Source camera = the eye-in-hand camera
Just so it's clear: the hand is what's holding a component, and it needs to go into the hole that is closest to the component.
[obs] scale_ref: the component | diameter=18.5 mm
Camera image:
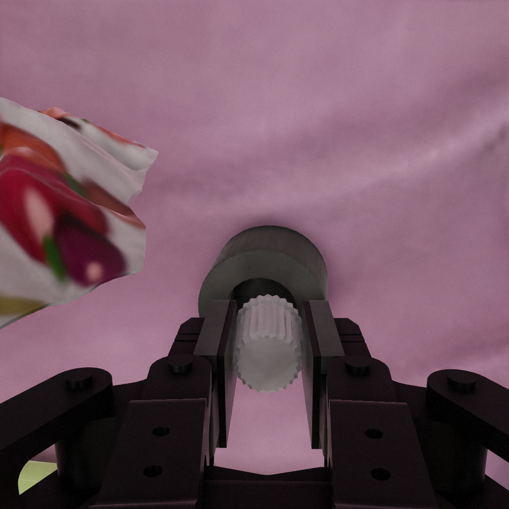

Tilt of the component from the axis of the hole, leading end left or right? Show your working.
Leading end at (268, 326)
20 mm back along its center line: (267, 357)
If it were straight, that would be at (259, 362)
The difference has a component of 6.7 px right
At about 4.16 px/mm, that's 6.7 / 4.16 = 1.6 mm
Its back end leans asin(1.6 / 20) = 5° that way, so its leading end points left
Final answer: left
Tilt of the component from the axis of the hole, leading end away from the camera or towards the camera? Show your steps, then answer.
Leading end at (268, 326)
20 mm back along its center line: (267, 357)
If it were straight, that would be at (259, 362)
The difference has a component of 6.9 px towards the camera
At about 3.63 px/mm, that's 6.9 / 3.63 = 1.9 mm
Its back end leans asin(1.9 / 20) = 5° that way, so its leading end points away from the camera
Final answer: away
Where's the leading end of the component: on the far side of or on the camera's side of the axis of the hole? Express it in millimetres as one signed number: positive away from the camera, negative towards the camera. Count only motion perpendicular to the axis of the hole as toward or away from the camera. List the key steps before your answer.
Leading end at (268, 326), hole at (261, 311)
Gap along the axis ≈ 13.3 mm
Pushed straight in, it lands at (273, 306)
Its miss has a component of 8.4 px towards the camera
Scale that way ≈ 3.06 px/mm
Offset = 8.4 / 3.06 = 2.7 mm
Final answer: -2.7
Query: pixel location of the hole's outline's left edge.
(226, 302)
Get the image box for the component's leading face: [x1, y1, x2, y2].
[234, 293, 302, 357]
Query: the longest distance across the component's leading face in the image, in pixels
68 px
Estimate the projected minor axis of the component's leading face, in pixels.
63 px
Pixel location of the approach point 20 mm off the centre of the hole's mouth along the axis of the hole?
(252, 343)
